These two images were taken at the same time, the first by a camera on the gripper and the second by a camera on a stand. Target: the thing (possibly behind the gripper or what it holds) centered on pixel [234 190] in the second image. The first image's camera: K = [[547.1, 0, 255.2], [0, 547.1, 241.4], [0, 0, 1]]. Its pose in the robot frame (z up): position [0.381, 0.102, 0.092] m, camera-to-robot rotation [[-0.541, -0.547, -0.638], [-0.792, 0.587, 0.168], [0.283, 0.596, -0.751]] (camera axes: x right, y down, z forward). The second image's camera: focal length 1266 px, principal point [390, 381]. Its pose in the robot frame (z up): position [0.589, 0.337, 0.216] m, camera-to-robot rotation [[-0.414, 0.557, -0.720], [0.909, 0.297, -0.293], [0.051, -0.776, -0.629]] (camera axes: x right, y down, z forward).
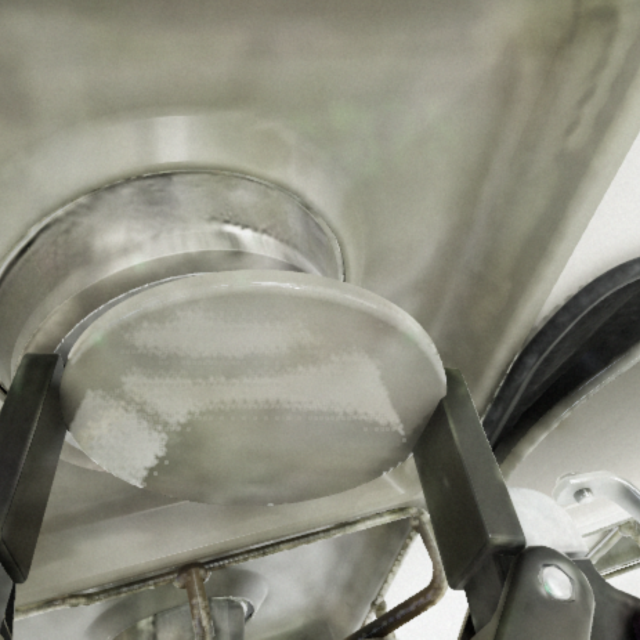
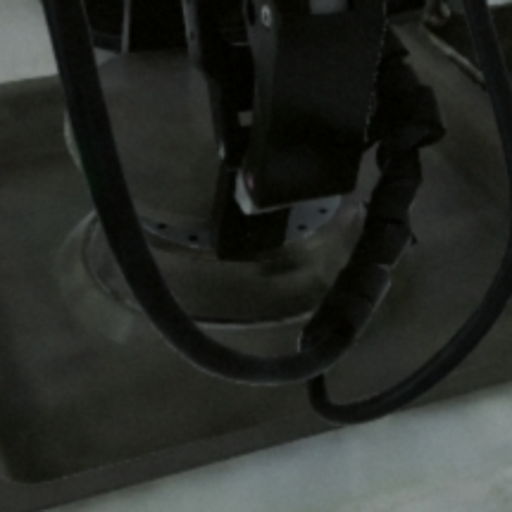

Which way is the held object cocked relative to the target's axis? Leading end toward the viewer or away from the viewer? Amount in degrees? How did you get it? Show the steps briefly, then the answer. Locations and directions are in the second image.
Leading end at [199, 137]
10 mm back along its center line: [202, 113]
If it were straight, that would be at [197, 108]
The difference has a component of 3.4 px toward the viewer
At about 1.51 px/mm, that's 3.4 / 1.51 = 2.3 mm
Its tail end leans asin(2.3 / 10) = 13° that way, so its leading end points away from the viewer
Answer: Away, 13 degrees
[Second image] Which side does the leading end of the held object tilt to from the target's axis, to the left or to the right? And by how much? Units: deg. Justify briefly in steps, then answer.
Leading end at [199, 137]
10 mm back along its center line: [202, 113]
If it were straight, that would be at [197, 108]
The difference has a component of 4.5 px to the right
At about 3.27 px/mm, that's 4.5 / 3.27 = 1.4 mm
Its tail end leans asin(1.4 / 10) = 8° that way, so its leading end points to the left
Answer: Left, 8 degrees
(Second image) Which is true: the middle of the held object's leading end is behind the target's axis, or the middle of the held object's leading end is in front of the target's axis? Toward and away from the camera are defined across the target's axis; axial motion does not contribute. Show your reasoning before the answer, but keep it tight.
The second image: leading end at [199, 137], target at [234, 190]
The first image: leading end at [253, 402], target at [191, 380]
Let g be the gap along the axis, d the offset away from the second image's camera, and s the offset to the right in the second image
s ≈ -10.6 mm
In the second image it looks 16.6 mm out along the axis: 0.86 g + 0.51 d + 0.01 s = 16.6
In the first image it looks 12.0 mm across the axis (right is positive): 0.88 d - 0.48 s = 12.0
Solving: g = 14.8 mm, d = 7.9 mm
Answer: Behind
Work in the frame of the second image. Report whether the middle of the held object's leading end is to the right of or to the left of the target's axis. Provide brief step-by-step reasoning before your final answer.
Leading end at [199, 137], target at [234, 190]
Gap along the axis ≈ 14.7 mm
Pushed straight on, it lands at [201, 178]
Its miss has a component of 33.4 px to the left
Scale that way ≈ 3.16 px/mm
Offset = 33.4 / 3.16 = 10.6 mm
Answer: Left
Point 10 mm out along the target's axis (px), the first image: [199, 415]
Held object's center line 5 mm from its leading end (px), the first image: [254, 423]
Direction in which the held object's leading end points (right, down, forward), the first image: [-0.02, -0.65, 0.76]
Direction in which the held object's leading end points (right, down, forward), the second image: [-0.21, 0.61, 0.76]
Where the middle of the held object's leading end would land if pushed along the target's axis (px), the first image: [236, 352]
